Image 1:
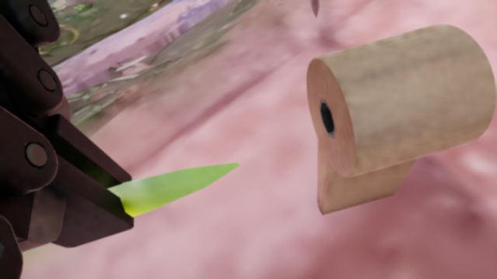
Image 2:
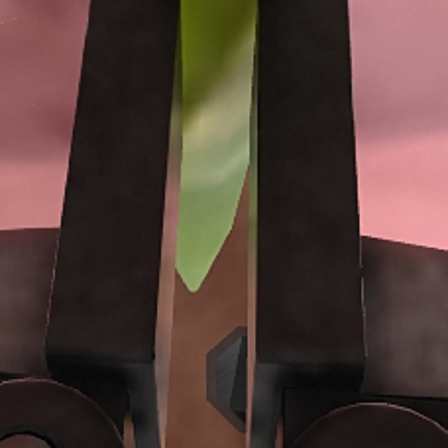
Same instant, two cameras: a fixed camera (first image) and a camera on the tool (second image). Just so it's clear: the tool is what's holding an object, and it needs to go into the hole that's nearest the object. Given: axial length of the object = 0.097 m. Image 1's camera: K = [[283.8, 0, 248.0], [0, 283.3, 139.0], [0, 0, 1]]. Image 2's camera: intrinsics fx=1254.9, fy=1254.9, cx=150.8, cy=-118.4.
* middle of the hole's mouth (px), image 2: (258, 379)
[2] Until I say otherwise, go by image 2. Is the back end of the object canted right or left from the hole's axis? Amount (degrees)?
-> 1° left
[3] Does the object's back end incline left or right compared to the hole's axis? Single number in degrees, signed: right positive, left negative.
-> -1
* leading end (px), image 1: (239, 164)
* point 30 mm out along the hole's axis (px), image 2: (280, 281)
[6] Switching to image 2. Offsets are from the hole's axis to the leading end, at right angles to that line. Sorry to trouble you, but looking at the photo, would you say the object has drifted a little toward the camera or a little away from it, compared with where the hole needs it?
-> toward
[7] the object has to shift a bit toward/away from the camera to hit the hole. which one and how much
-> away, 4.4 mm
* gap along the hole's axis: 33.6 mm
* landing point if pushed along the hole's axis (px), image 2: (182, 397)
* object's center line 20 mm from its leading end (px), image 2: (197, 197)
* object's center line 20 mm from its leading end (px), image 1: (180, 182)
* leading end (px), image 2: (192, 288)
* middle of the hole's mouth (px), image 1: (327, 118)
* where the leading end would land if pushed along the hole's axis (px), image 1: (340, 136)
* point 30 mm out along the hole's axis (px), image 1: (245, 141)
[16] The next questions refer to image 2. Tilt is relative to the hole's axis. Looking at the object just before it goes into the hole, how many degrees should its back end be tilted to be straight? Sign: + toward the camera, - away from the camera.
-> +2°
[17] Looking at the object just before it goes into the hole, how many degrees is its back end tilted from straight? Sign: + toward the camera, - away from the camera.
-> -2°
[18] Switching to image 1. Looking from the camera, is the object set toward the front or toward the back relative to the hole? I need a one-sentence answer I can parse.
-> It is set toward the front.
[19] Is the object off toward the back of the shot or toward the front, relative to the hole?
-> Toward the front
